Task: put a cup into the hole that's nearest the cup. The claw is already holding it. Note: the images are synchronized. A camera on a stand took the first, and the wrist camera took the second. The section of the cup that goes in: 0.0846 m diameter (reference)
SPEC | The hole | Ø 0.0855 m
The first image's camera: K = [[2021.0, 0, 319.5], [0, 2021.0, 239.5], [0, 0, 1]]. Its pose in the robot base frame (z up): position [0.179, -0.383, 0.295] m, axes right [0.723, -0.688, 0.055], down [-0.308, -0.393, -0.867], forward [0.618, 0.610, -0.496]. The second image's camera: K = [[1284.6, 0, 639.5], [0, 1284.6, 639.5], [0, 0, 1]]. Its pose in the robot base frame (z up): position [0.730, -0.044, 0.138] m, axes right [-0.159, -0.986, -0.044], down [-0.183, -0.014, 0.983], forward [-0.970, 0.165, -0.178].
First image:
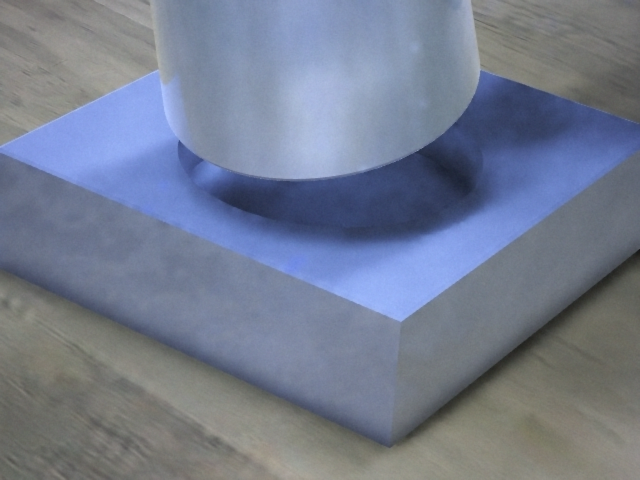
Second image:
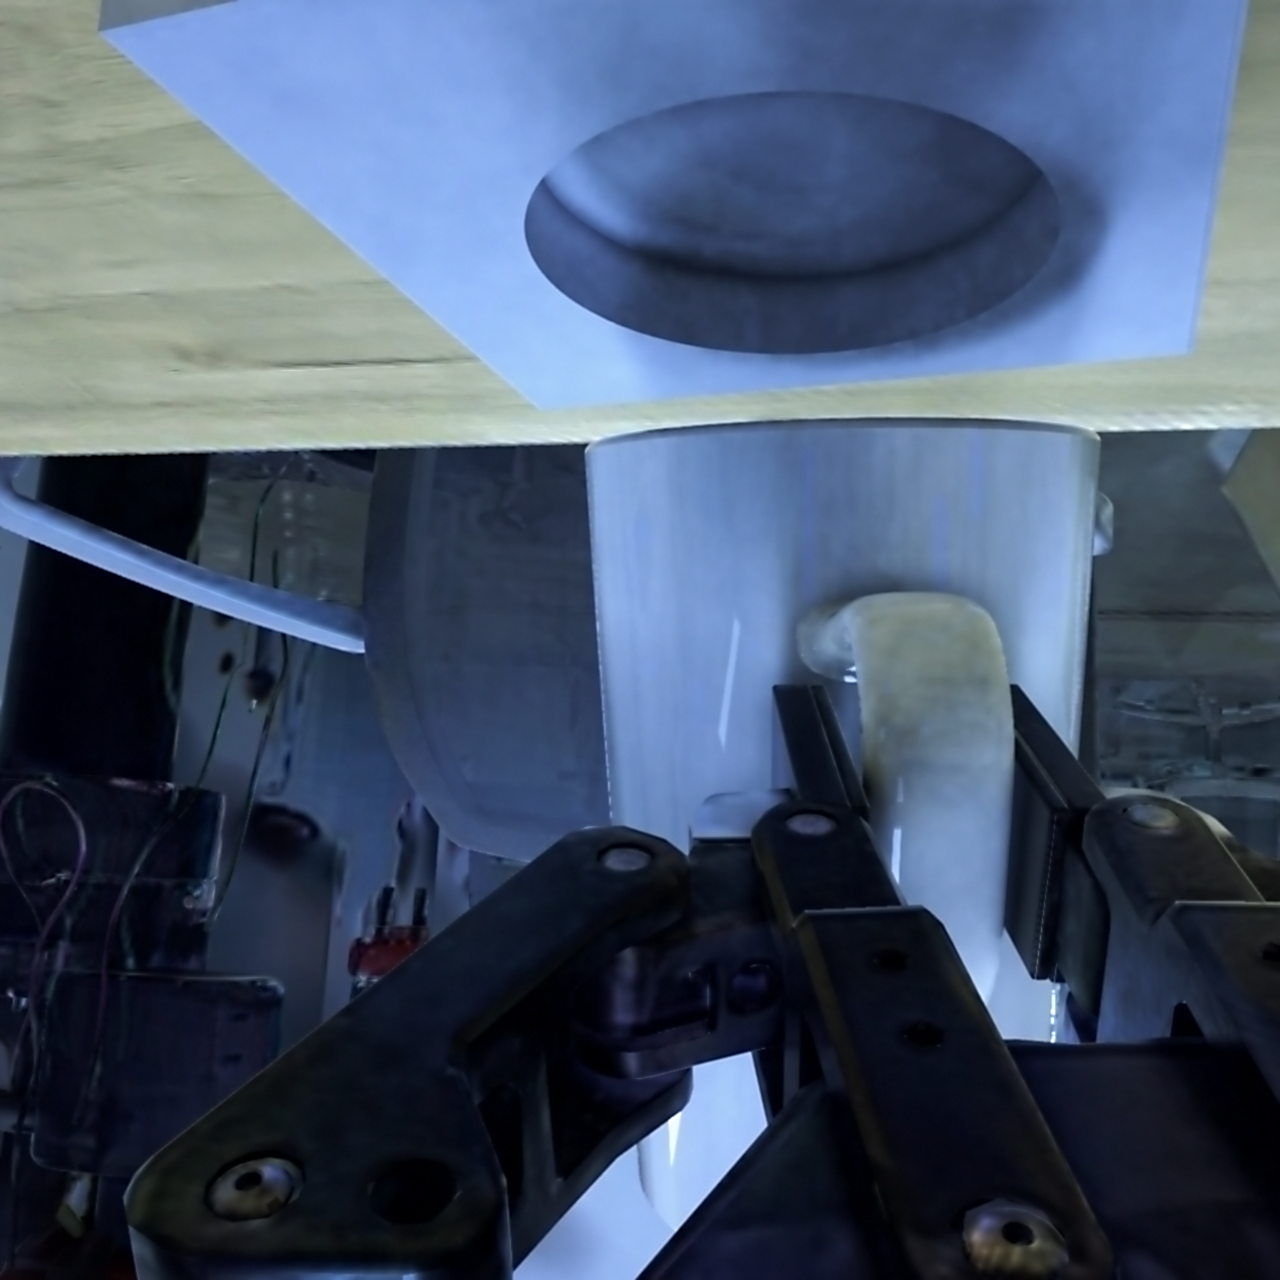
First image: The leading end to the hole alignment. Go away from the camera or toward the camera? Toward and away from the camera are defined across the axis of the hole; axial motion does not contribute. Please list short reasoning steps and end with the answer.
The first image: leading end at [321, 83], hole at [330, 151]
The second image: leading end at [835, 442], hole at [786, 249]
Let g be the gap along the axis, d the offset away from the first image's camera, and s the offset to the right in the first image
s ≈ -3.7 mm
In the first image it looks 18.0 mm out along the axis: 0.89 g + 0.46 d = 18.0
In the second image it looks 31.0 mm out along the axis: 0.89 g - 0.31 d - 0.34 s = 31.0
Solving: g = 28.1 mm, d = -15.2 mm
Answer: away
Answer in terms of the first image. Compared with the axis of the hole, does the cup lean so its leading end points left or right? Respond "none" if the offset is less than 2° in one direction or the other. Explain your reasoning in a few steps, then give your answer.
Leading end at [321, 83]
20 mm back along its center line: [312, 20]
If it were straight, that would be at [325, 13]
The difference has a component of 12.7 px left
At about 3.86 px/mm, that's 12.7 / 3.86 = 3.3 mm
Its back end leans asin(3.3 / 20) = 9° that way, so its leading end points right
Answer: right
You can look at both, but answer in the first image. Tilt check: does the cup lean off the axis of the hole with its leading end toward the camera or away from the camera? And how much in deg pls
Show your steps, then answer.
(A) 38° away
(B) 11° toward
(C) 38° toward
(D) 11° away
If it were straight, the cup would be seen about 65° from end-on
It's seen about 54° from end-on
Its back end leans 65 - 54 = 11° toward the camera, so its leading end points away from the camera
Answer: D
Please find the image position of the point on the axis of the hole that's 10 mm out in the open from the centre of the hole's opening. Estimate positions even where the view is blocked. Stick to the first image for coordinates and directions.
[333, 119]
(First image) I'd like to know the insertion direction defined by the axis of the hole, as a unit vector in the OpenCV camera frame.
[-0.06, 0.87, 0.50]
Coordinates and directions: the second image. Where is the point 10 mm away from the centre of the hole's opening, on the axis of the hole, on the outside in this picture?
[784, 306]
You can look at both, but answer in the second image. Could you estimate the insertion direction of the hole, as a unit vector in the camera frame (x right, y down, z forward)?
[0.04, -0.98, 0.18]
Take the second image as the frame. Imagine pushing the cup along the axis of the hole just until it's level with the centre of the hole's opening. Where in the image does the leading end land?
[838, 285]
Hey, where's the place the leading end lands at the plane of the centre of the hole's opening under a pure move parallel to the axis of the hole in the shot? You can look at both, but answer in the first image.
[315, 176]
